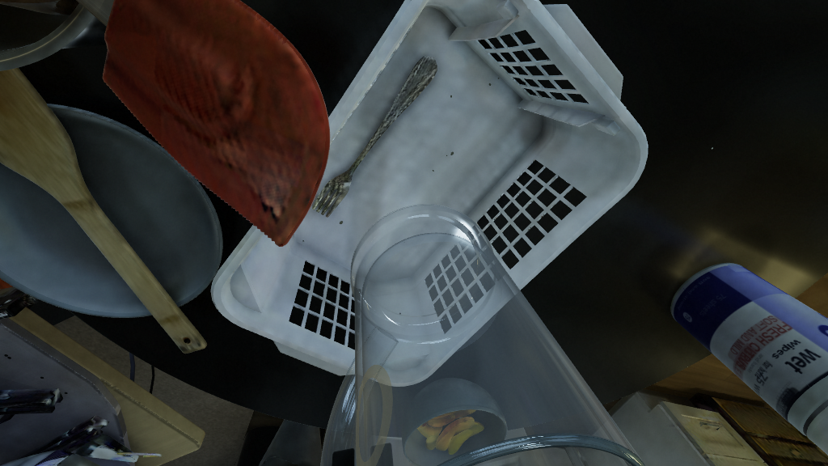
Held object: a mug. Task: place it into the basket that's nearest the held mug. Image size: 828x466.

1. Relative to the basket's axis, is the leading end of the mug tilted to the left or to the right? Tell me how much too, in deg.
2° left

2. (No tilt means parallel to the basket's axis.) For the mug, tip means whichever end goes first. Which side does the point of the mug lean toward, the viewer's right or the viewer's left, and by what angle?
The viewer's left, 2°

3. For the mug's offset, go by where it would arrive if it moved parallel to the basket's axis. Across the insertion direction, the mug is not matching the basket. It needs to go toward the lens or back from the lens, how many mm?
Toward the lens, 13 mm.

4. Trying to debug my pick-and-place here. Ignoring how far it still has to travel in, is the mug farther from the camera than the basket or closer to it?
Farther

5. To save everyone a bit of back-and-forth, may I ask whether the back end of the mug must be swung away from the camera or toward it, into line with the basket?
Away

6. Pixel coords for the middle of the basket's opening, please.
x=428, y=234

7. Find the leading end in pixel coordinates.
x=421, y=268

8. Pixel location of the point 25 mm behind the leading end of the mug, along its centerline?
x=428, y=290

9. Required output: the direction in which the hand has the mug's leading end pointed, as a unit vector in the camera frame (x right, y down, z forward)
[-0.15, -0.43, 0.89]

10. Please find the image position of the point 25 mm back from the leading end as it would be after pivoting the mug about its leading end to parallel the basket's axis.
x=428, y=292

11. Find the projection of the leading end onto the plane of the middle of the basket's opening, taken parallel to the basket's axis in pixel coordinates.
x=417, y=253
